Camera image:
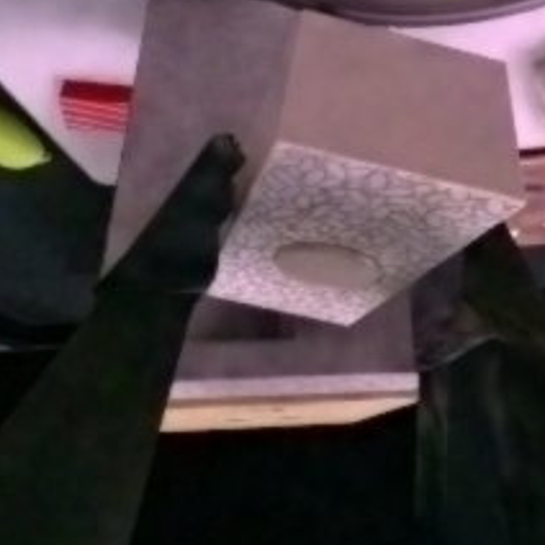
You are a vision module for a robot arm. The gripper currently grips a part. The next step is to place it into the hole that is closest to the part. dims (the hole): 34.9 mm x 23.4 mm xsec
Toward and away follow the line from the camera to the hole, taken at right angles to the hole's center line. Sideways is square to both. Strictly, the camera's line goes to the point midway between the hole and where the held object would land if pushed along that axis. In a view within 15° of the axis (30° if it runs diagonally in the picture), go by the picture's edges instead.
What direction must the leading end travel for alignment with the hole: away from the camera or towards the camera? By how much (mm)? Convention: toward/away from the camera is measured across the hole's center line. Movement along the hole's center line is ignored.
towards, 10.1 mm
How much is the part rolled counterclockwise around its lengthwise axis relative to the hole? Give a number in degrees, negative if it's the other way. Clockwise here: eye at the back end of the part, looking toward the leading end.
-11
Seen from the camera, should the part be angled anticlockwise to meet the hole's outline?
Yes
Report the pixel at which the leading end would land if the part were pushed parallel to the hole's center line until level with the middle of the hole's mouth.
(277, 267)
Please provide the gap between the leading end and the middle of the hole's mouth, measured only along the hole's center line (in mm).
7.2 mm
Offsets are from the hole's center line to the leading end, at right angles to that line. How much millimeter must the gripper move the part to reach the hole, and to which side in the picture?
10.1 mm to the left
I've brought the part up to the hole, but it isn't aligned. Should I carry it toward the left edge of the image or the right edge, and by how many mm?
The left edge, 10.1 mm
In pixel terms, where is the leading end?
(283, 258)
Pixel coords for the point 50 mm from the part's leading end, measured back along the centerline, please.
(346, 162)
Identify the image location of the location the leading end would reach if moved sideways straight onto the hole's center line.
(223, 275)
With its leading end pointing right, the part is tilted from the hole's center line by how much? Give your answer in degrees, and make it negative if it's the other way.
0
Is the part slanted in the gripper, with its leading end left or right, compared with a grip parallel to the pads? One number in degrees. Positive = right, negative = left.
3
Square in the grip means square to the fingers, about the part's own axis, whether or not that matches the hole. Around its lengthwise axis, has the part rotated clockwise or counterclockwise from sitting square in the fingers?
clockwise
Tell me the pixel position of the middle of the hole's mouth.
(219, 284)
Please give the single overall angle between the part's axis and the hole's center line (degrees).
0°
